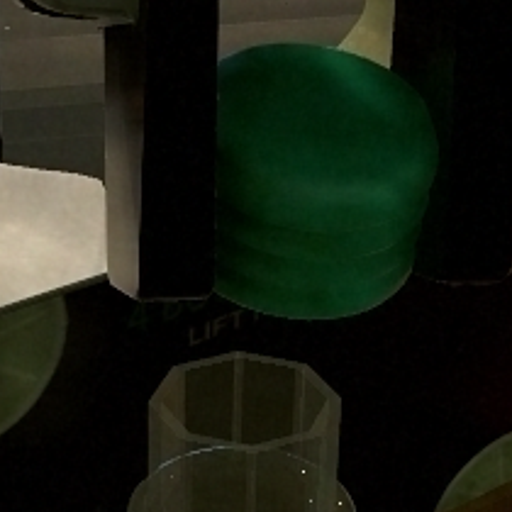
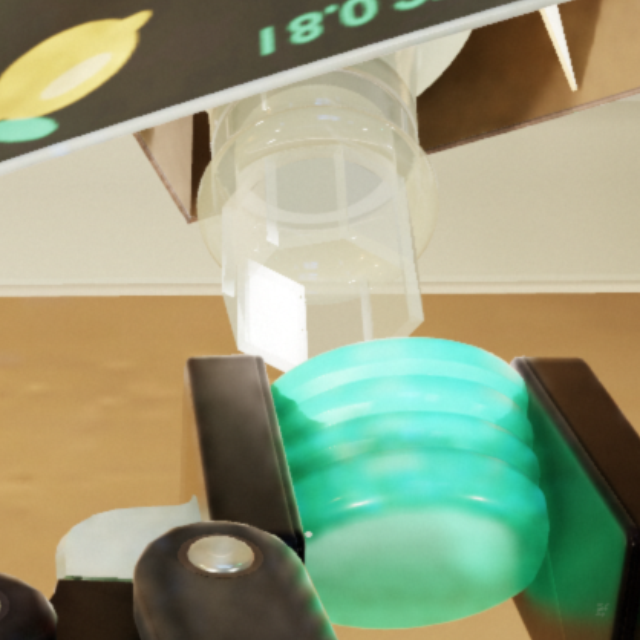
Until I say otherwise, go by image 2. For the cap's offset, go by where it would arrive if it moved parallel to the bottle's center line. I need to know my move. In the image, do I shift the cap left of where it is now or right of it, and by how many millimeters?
Left of it, 5 mm
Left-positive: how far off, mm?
-5 mm
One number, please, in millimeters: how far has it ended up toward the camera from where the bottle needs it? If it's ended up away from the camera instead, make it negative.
+2 mm
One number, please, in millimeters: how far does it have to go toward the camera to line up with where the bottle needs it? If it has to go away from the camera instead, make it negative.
-2 mm
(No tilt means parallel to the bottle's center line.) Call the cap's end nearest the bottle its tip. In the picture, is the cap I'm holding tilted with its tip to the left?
Yes
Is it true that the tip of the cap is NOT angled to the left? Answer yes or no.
no
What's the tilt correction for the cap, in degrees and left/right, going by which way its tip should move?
2° right
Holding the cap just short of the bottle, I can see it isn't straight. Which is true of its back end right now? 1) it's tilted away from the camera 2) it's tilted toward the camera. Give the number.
1
